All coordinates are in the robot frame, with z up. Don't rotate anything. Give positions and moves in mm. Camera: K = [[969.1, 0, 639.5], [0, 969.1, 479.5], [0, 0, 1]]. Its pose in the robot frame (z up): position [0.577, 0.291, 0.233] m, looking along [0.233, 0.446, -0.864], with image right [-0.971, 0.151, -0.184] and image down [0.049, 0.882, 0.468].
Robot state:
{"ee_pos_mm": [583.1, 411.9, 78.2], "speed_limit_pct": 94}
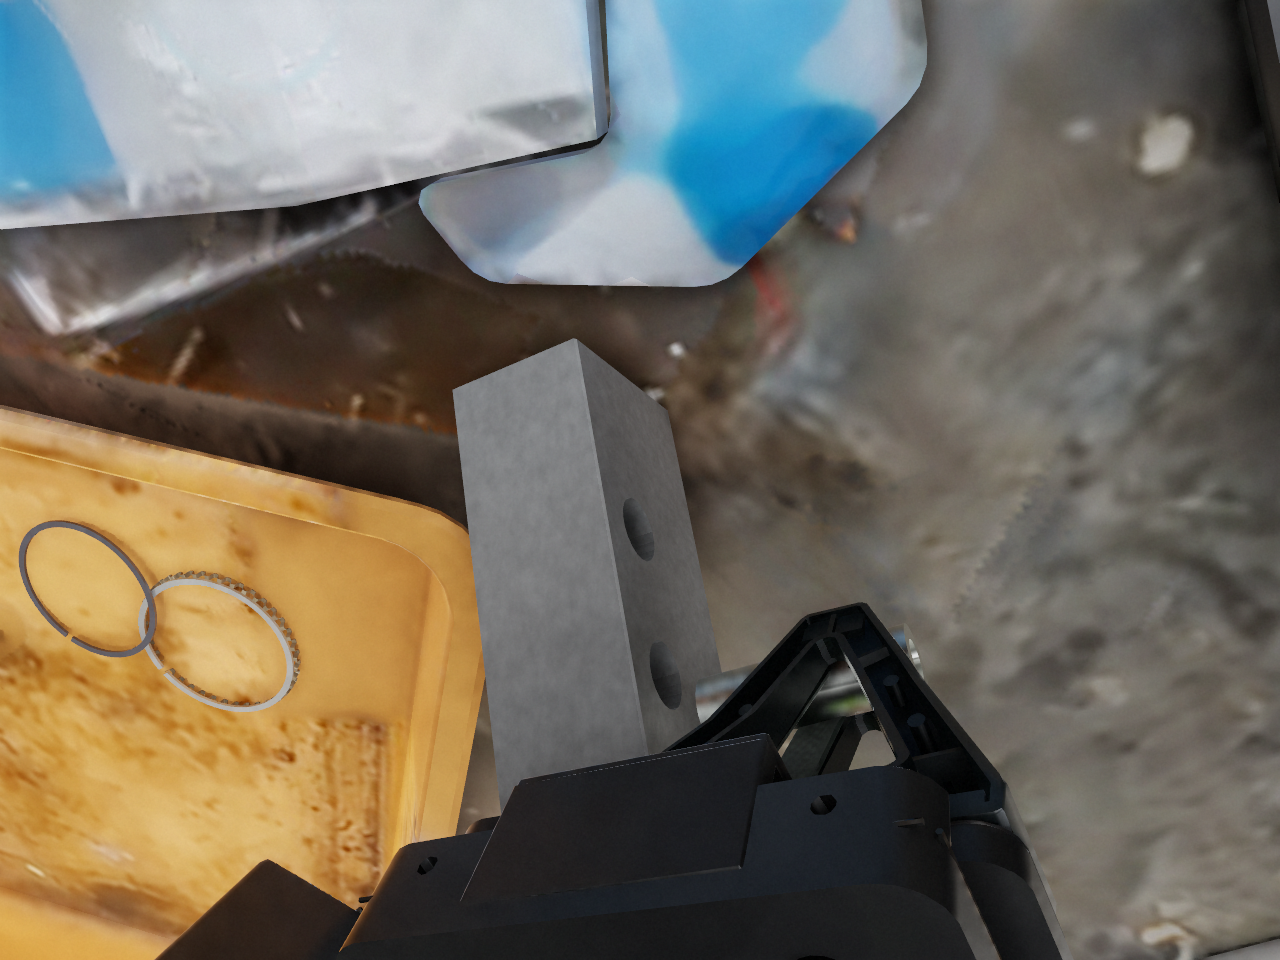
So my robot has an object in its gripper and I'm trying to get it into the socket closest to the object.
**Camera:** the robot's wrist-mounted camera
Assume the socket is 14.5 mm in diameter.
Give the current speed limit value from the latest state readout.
94%
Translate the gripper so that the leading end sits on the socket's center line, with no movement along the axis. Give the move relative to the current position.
[2.0, -6.2, -7.2]
